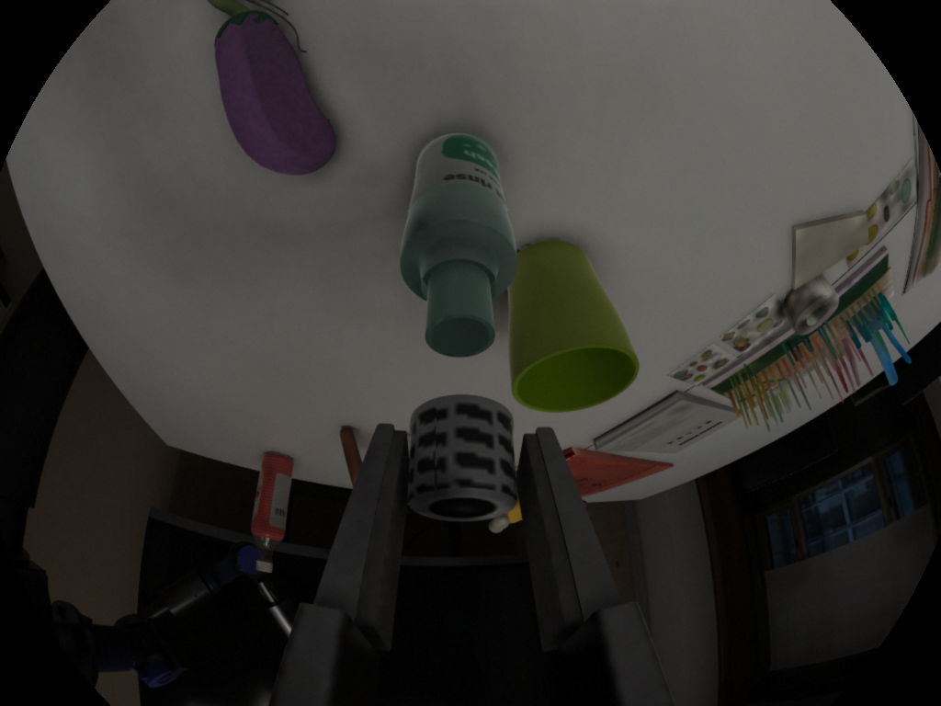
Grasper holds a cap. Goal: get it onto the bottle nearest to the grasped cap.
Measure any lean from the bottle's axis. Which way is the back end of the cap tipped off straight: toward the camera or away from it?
The back end is tipped toward the camera.
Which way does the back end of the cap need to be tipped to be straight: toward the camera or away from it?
The back end needs to be tipped away from the camera.
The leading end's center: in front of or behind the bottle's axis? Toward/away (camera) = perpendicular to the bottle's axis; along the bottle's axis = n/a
behind
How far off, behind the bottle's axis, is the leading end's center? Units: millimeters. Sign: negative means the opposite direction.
6.8
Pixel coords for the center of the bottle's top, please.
[460, 337]
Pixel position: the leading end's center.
[461, 425]
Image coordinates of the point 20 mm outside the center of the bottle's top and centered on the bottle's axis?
[461, 400]
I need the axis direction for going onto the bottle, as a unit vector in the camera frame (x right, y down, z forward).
[-0.03, -0.82, 0.58]
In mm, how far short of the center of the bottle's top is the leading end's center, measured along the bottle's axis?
24.0 mm
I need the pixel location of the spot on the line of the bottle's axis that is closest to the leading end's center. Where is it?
[461, 414]
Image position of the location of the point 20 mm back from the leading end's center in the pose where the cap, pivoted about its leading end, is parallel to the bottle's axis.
[463, 499]
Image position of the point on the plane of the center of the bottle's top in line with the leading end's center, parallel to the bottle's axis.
[460, 351]
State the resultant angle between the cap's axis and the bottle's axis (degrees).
8 degrees
